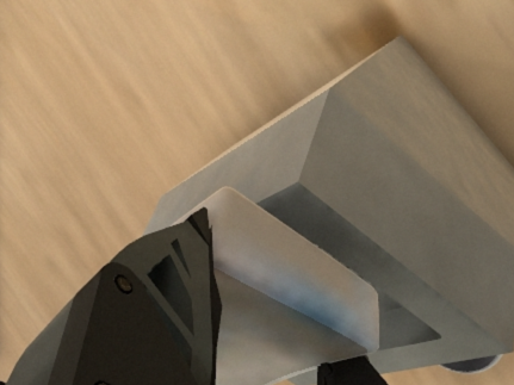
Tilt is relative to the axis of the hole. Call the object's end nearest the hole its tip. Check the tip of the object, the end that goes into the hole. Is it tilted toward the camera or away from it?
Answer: Away from it
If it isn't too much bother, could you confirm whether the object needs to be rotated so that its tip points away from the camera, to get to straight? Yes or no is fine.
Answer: No
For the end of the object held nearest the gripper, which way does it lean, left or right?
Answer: right
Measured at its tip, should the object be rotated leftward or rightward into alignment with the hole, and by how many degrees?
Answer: Rightward, 6.8°
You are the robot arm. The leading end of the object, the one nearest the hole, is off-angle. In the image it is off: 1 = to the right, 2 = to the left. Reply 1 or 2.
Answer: 2
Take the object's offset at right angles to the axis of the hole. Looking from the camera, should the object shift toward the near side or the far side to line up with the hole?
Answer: Far side
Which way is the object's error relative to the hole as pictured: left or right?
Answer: Left
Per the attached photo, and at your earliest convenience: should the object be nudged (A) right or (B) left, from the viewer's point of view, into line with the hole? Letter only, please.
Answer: A
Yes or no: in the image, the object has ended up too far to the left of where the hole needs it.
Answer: Yes
